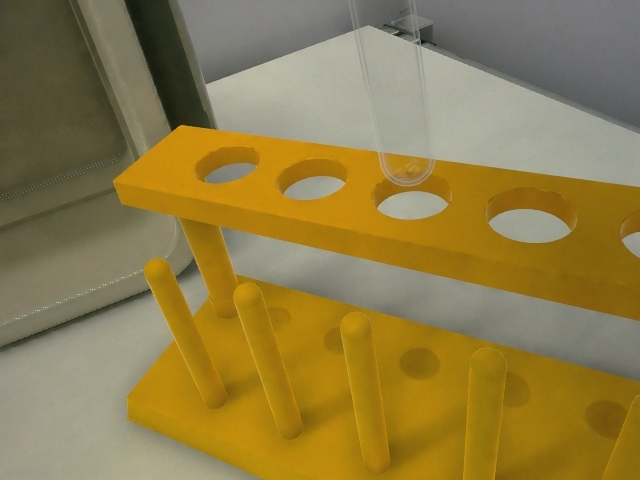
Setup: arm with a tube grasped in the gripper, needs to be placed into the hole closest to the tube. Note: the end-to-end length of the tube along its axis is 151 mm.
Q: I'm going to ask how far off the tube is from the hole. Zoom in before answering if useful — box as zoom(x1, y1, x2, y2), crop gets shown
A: zoom(330, 10, 610, 290)
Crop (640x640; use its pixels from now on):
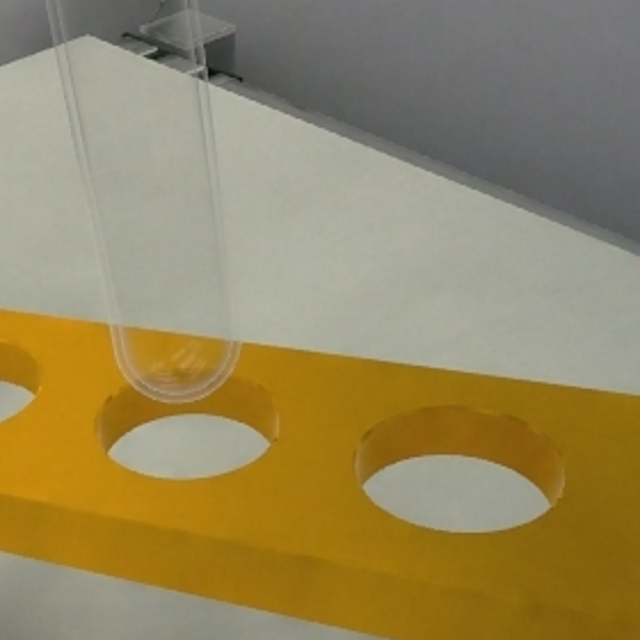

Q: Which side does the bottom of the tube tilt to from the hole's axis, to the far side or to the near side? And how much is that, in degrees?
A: 5° to the near side

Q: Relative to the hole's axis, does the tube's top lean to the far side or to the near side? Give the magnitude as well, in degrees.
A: 5° to the far side

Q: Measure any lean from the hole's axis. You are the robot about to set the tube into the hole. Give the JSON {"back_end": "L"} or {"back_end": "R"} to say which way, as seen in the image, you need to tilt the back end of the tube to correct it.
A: {"back_end": "R"}

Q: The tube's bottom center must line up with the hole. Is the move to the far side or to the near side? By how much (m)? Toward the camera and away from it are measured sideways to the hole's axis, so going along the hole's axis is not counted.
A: 0.0002 m to the near side
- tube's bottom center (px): x=185, y=393
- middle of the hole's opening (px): x=186, y=420
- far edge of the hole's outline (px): x=184, y=369
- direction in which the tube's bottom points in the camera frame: [0.23, 0.80, 0.55]
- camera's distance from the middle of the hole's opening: 15.9 cm
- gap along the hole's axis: 0.0038 m
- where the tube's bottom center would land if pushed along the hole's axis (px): x=187, y=419
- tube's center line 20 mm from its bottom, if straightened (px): x=179, y=246
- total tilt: 8°
